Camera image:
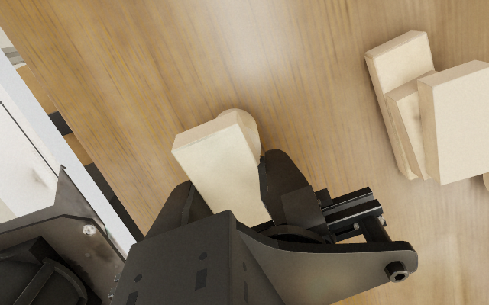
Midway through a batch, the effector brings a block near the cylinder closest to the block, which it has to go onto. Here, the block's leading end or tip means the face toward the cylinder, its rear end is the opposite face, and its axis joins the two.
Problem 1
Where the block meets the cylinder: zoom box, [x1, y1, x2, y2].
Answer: [110, 50, 310, 250]
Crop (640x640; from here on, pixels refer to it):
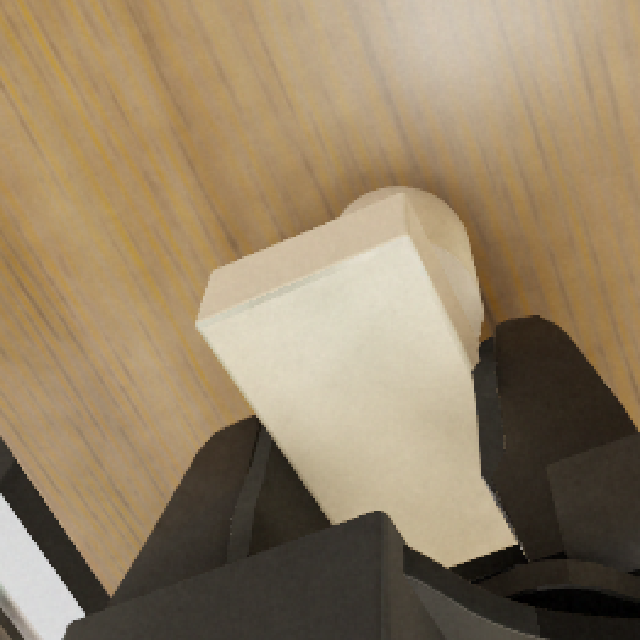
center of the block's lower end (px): (396, 392)
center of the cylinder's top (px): (401, 317)
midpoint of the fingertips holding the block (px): (402, 416)
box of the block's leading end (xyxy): [209, 188, 553, 551]
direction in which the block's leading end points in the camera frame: [-0.05, -0.52, 0.85]
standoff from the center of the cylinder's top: 24 mm
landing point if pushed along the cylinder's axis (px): (396, 325)
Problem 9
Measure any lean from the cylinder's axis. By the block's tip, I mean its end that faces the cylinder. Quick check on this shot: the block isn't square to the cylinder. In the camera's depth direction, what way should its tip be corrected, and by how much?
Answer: Away from the camera, 5.4°
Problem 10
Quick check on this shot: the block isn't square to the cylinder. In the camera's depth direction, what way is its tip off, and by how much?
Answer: Toward the camera, 5.4°
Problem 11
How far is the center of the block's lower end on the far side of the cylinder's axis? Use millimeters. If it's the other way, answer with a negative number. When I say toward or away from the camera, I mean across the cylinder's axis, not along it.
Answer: 2
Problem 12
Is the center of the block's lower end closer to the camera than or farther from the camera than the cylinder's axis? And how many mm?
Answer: farther, 2 mm
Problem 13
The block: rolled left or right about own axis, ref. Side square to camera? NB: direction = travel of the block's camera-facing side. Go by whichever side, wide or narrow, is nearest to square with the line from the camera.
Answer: left
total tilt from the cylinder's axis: 5.5°
